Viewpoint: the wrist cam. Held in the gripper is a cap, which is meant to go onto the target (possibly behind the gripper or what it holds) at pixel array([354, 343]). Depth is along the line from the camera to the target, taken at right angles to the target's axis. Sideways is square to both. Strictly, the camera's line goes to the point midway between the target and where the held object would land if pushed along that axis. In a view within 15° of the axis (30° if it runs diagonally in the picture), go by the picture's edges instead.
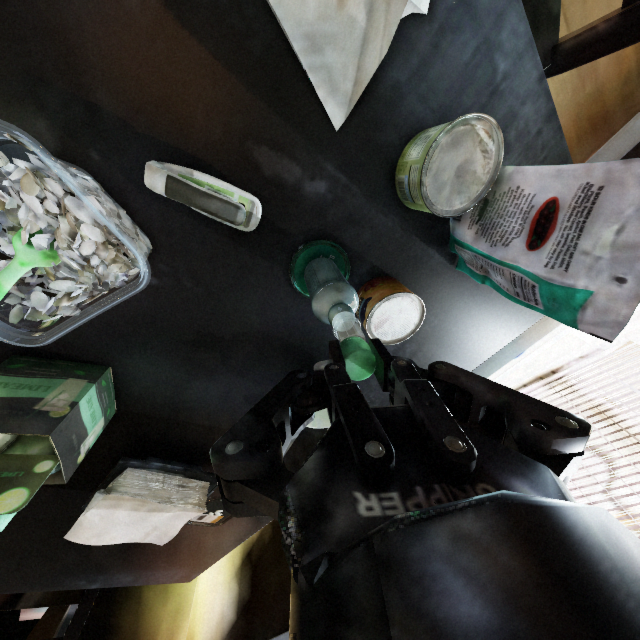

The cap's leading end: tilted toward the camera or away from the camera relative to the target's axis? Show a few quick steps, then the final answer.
Leading end at (352, 351)
20 mm back along its center line: (358, 363)
If it were straight, that would be at (360, 369)
The difference has a component of 5.6 px toward the camera
At about 0.99 px/mm, that's 5.6 / 0.99 = 5.7 mm
Its tail end leans asin(5.7 / 20) = 17° that way, so its leading end points away from the camera
=> away

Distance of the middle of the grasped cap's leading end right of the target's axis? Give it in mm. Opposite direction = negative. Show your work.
Leading end at (352, 351), target at (354, 343)
Gap along the axis ≈ 7.8 mm
Pushed straight on, it lands at (349, 344)
Its miss has a component of 4.4 px left
Scale that way ≈ 1.25 px/mm
Offset = 4.4 / 1.25 = 3.5 mm
=> -3.5

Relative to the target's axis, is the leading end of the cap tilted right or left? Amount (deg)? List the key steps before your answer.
Leading end at (352, 351)
20 mm back along its center line: (358, 363)
If it were straight, that would be at (360, 369)
The difference has a component of 0.0 px right
At about 1.44 px/mm, that's 0.0 / 1.44 = 0.0 mm
Its tail end leans asin(0.0 / 20) = 0° that way
=> 0°

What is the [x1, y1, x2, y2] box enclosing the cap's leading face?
[336, 336, 368, 365]

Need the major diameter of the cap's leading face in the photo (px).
32 px

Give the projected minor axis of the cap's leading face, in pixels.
29 px

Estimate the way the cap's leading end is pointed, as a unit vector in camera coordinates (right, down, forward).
[-0.05, -0.30, 0.95]

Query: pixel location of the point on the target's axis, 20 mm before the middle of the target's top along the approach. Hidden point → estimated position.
(362, 360)
